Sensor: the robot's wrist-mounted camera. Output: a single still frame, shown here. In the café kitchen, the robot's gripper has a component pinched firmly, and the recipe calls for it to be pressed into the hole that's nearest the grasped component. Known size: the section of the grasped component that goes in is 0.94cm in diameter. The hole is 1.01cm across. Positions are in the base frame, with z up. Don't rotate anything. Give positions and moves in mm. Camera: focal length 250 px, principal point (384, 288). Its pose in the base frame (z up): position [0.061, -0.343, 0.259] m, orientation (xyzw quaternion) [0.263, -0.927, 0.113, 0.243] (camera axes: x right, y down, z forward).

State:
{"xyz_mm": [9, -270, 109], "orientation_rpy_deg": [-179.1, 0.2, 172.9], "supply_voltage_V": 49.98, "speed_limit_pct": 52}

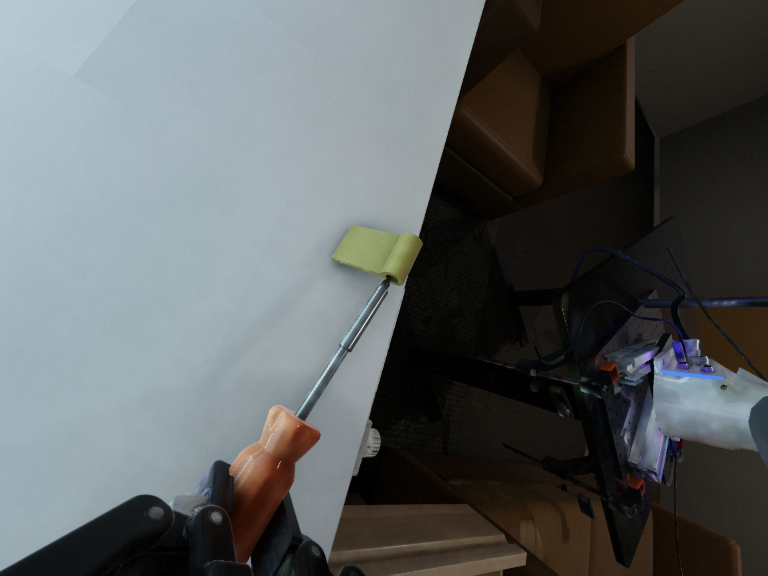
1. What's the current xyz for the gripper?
[9, -270, 109]

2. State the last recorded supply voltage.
49.98 V

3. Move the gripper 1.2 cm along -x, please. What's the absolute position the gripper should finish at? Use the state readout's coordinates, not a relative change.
[-3, -270, 109]
